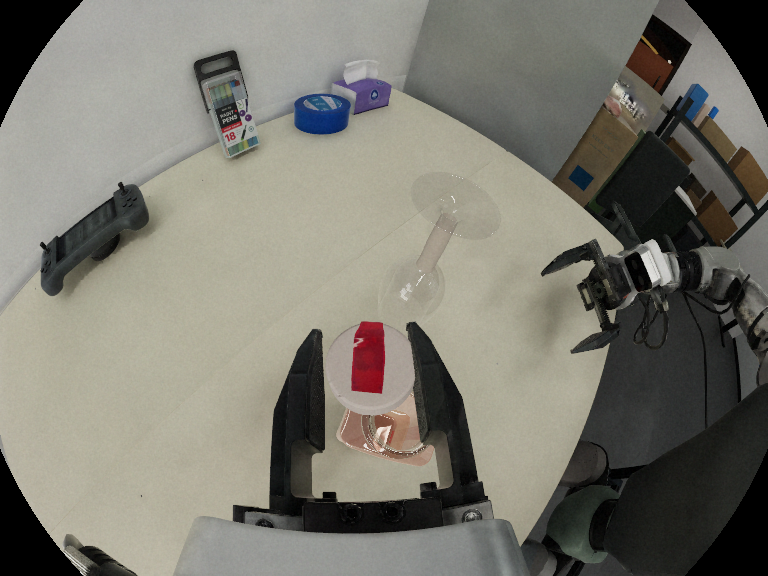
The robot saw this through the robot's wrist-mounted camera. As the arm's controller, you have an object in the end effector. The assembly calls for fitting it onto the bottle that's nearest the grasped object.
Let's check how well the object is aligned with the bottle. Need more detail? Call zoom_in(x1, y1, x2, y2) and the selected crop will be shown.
zoom_in(250, 270, 470, 490)
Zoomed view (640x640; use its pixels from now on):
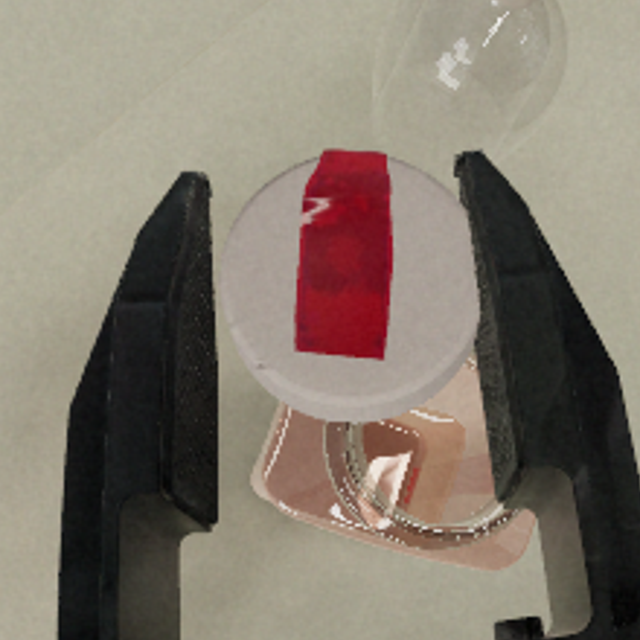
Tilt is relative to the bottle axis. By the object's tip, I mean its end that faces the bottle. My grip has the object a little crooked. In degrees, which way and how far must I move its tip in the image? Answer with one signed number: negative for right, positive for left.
10°
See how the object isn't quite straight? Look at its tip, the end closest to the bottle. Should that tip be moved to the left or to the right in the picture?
Left
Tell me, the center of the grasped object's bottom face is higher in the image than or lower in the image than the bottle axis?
Higher
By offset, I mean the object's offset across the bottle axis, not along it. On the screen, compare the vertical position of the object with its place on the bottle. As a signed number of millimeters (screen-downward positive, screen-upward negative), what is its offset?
-20.6 mm
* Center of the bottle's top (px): [458, 433]
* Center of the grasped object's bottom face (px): [354, 296]
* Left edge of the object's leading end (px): [227, 293]
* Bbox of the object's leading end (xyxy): [227, 178, 483, 423]
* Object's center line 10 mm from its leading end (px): [353, 280]
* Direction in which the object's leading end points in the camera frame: [-0.01, 0.51, 0.86]
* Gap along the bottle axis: 10.4 mm
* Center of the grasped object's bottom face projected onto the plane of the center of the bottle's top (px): [346, 311]
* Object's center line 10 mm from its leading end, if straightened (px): [364, 279]
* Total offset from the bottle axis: 28.0 mm
